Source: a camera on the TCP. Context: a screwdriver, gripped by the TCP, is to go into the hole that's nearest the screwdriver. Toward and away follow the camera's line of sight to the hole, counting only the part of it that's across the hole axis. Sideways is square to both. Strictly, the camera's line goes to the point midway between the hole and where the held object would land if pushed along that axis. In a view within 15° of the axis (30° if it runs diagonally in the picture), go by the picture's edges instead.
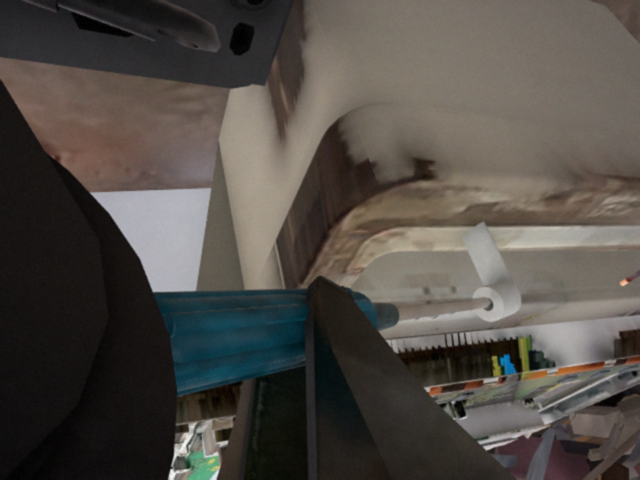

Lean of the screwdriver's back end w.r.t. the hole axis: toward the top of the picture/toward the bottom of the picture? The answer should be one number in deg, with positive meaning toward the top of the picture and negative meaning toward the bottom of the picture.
5

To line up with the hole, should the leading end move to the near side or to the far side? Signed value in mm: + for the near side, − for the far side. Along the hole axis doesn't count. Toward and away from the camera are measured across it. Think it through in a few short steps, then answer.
Leading end at (489, 301), hole at (487, 304)
Gap along the axis ≈ 3.2 mm
Pushed straight in, it lands at (492, 300)
Its miss has a component of 6.4 px to the near side
Scale that way ≈ 1.63 px/mm
Offset = 6.4 / 1.63 = 3.9 mm
Answer: -3.9

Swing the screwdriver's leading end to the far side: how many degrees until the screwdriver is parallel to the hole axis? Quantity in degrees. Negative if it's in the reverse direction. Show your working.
If it were straight, the screwdriver would be seen about 36° from end-on
It's seen about 21° from end-on
Its back end leans 36 - 21 = 15° to the near side, so its leading end points to the far side
Answer: -15
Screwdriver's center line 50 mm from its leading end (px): (445, 307)
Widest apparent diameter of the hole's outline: 14 px
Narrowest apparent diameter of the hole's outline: 11 px
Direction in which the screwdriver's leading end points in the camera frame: [0.64, 0.05, 0.77]
